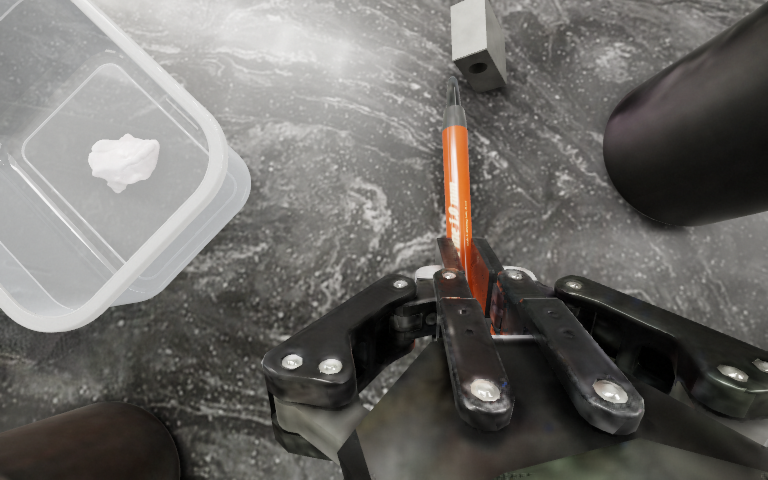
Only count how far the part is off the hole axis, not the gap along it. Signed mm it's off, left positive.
15 mm
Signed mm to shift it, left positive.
-15 mm
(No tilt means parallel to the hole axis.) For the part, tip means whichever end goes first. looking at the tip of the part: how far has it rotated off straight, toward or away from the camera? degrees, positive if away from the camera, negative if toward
+11°
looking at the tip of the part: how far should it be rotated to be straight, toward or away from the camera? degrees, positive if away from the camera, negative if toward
-11°
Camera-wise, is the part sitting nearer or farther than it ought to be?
nearer
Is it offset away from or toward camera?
Toward
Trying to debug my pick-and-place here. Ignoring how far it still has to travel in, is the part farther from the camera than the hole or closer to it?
Closer
